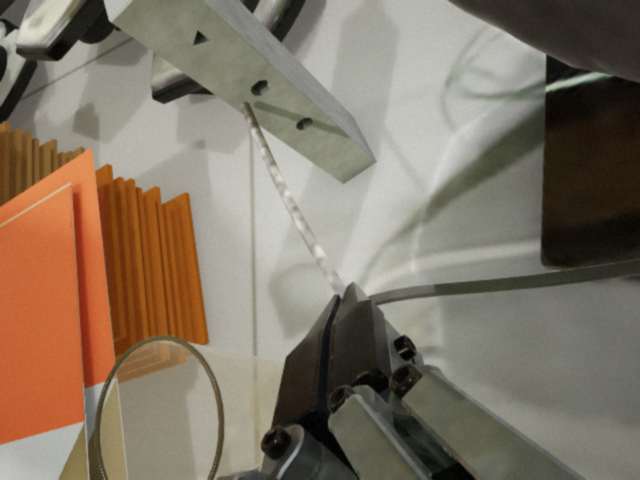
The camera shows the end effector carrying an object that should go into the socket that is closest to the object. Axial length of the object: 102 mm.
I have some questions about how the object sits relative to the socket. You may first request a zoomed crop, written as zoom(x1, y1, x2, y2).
zoom(170, 40, 280, 150)
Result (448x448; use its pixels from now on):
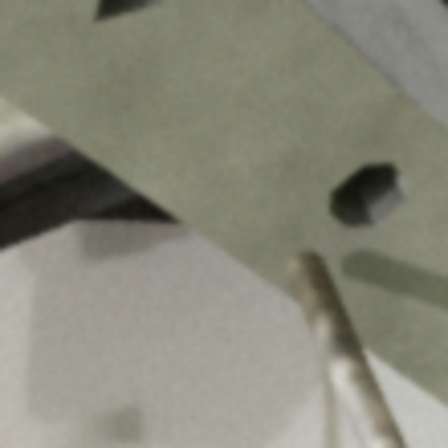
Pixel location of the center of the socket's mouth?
[369, 195]
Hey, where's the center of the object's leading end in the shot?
[303, 265]
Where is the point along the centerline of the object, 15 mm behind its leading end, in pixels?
[362, 373]
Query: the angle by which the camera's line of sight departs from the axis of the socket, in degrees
46.4°
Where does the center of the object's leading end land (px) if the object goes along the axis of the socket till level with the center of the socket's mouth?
[294, 242]
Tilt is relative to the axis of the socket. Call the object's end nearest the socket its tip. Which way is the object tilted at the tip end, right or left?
Left
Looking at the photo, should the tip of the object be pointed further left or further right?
It should be pointed further right.
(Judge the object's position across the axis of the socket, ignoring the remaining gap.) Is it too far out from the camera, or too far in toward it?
Too far out from the camera, 1.9 mm.
